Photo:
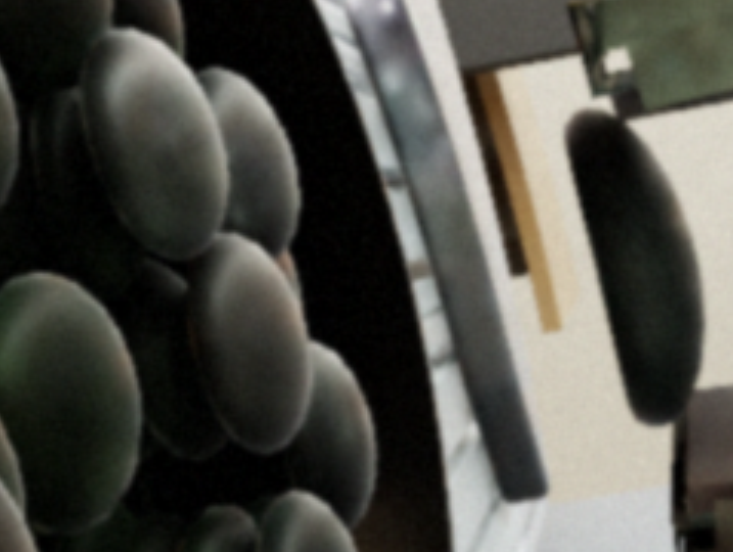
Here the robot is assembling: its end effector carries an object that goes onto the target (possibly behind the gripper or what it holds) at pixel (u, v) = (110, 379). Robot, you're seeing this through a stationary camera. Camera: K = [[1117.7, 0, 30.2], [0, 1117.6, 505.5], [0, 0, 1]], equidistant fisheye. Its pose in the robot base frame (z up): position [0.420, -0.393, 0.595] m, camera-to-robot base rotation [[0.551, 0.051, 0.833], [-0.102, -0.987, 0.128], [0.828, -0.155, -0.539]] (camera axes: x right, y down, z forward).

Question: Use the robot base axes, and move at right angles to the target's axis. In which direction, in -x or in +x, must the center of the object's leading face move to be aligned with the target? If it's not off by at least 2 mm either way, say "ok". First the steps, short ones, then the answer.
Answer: Move down in the image ≈ -0.3 mm, along [0.26, -0.97, 0.00]
Move away from the camera ≈ 1.6 mm, along [0.97, 0.26, 0.00]
x: -0.3 × 0.26 + 1.6 × 0.97 = 1.5 mm
Answer: ok
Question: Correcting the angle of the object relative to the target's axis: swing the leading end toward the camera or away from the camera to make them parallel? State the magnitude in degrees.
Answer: 0°
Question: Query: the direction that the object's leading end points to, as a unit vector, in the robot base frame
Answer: [0.00, -0.01, -1.00]
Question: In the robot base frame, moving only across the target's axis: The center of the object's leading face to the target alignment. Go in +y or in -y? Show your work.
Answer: Move down in the image ≈ -0.3 mm, along [0.26, -0.97, 0.00]
Move away from the camera ≈ 1.6 mm, along [0.97, 0.26, 0.00]
y: -0.3 × -0.97 + 1.6 × 0.26 = 0.7 mm
Answer: +y
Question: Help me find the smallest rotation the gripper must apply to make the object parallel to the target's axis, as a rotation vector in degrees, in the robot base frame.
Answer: [1, 0, 0]
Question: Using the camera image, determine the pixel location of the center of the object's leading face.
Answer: (599, 272)
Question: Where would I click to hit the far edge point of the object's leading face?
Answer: (603, 271)
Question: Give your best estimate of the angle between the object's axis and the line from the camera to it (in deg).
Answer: 89°
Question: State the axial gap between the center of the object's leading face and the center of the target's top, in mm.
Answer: 37.9 mm
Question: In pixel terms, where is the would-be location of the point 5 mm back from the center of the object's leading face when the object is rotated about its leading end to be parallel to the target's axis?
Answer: (671, 257)
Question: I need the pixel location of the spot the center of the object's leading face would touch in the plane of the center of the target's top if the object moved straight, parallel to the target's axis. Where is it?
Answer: (102, 385)
